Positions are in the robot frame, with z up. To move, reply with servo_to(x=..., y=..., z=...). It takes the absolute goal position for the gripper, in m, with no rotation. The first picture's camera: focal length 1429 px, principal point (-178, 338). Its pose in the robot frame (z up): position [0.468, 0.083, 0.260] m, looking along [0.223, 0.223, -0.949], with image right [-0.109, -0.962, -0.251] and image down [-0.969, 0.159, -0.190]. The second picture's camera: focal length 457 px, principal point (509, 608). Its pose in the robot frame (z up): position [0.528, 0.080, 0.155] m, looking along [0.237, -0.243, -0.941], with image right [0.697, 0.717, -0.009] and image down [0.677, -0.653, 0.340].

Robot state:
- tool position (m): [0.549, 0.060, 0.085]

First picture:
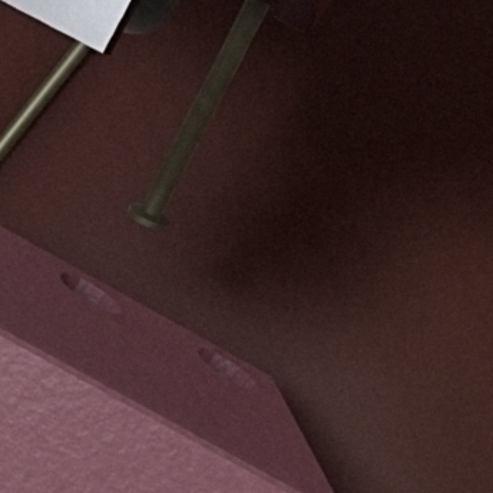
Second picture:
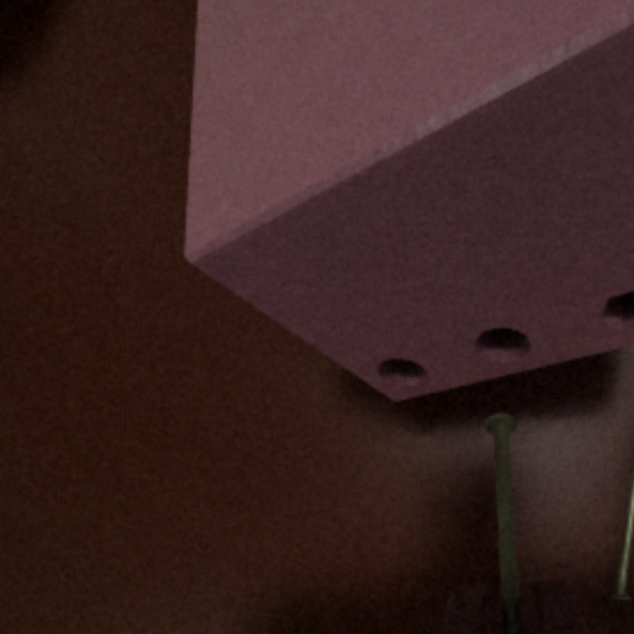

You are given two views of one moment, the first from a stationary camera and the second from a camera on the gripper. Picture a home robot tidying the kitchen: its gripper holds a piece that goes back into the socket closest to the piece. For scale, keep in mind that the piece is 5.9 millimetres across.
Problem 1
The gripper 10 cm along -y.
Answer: servo_to(x=0.549, y=-0.040, z=0.085)
